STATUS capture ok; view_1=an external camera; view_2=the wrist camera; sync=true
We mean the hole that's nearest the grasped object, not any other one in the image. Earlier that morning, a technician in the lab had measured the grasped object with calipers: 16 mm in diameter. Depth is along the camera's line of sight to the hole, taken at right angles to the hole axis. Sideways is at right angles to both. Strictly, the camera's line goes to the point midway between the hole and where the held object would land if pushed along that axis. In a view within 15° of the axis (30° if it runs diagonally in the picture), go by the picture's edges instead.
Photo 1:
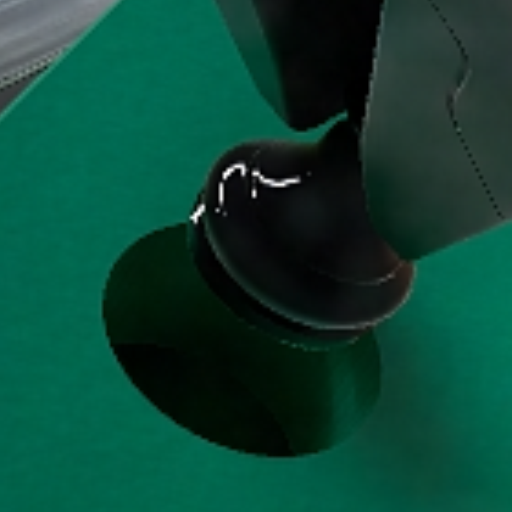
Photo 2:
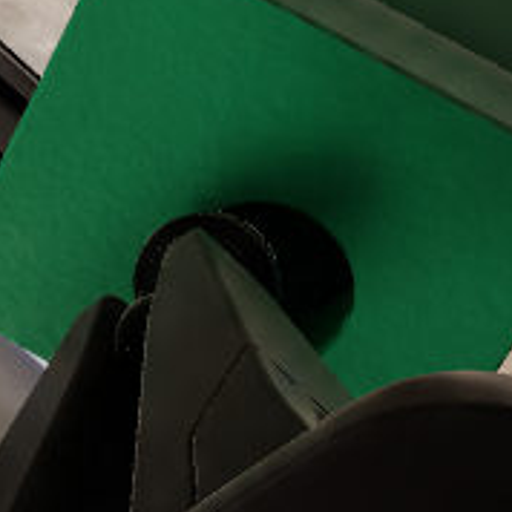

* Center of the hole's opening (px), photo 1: (247, 335)
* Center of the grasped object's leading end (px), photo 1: (280, 269)
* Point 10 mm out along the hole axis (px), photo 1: (307, 247)
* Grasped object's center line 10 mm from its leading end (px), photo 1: (355, 178)
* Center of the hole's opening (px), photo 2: (263, 287)
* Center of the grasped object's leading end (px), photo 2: (215, 276)
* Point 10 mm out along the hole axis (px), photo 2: (248, 326)
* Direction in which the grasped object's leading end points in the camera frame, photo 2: [0.28, -0.11, 0.95]
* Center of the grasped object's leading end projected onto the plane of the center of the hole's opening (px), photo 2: (218, 269)
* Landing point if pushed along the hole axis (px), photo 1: (269, 286)

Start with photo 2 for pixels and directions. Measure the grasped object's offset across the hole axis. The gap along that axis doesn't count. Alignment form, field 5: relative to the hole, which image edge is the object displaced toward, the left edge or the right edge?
Left edge

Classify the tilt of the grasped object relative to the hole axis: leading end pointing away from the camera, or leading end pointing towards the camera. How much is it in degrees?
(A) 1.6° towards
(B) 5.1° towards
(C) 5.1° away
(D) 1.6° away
C

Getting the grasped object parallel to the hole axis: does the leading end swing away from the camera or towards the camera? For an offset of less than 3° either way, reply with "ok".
Towards
